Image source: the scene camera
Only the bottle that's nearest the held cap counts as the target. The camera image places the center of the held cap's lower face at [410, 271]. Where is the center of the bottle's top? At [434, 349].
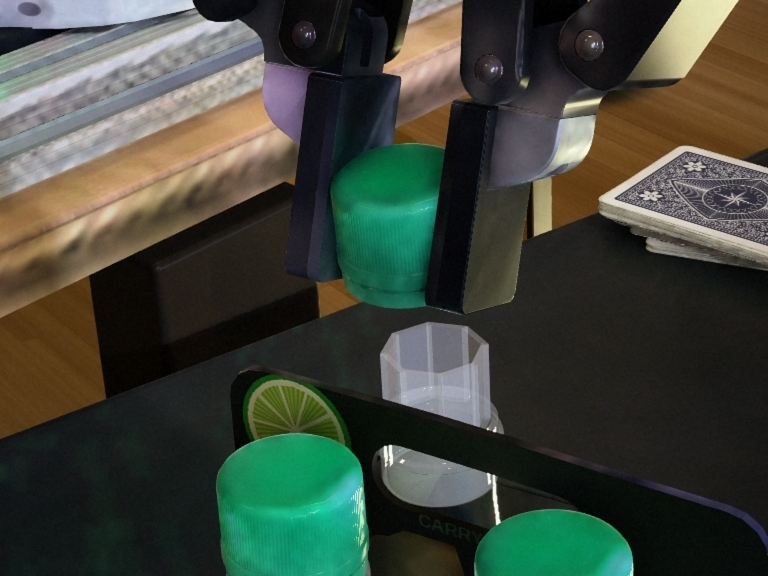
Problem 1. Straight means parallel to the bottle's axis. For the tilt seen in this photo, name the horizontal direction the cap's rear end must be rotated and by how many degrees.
Right, 3°

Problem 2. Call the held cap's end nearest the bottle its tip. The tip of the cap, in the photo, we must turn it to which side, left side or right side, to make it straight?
left

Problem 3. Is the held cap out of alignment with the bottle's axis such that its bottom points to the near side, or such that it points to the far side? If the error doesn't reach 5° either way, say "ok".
ok

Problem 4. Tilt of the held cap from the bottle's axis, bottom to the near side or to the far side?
far side

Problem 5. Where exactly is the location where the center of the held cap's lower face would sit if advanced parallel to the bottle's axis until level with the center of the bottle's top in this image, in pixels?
[415, 367]

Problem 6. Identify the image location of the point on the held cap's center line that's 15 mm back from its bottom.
[402, 201]

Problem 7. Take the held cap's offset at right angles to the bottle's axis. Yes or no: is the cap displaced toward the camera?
Yes

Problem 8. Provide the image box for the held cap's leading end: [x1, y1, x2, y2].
[343, 236, 478, 309]

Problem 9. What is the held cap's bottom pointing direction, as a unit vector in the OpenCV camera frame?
[0.10, 0.84, 0.53]

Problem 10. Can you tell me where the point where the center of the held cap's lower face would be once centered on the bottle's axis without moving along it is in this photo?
[430, 253]

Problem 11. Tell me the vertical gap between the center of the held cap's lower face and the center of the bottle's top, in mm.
20.9
